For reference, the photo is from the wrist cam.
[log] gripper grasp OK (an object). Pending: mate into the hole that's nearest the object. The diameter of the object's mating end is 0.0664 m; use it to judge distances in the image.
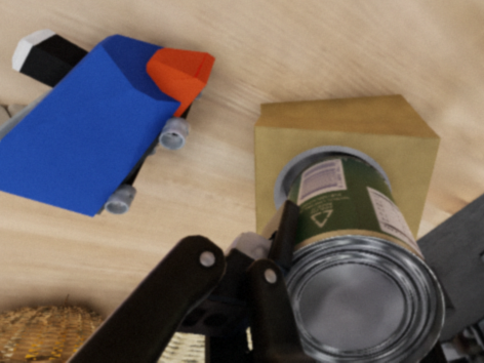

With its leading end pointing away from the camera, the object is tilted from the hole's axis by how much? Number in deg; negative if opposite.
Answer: 8

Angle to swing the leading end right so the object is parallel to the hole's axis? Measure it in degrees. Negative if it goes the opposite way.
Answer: 1

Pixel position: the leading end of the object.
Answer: (339, 204)

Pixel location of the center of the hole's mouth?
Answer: (332, 198)

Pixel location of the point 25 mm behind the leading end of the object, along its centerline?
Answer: (341, 228)

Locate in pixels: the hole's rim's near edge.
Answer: (328, 151)

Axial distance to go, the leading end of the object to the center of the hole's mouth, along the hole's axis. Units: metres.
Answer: 0.0046 m

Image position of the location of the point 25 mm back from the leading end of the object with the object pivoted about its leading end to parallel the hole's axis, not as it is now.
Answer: (341, 233)
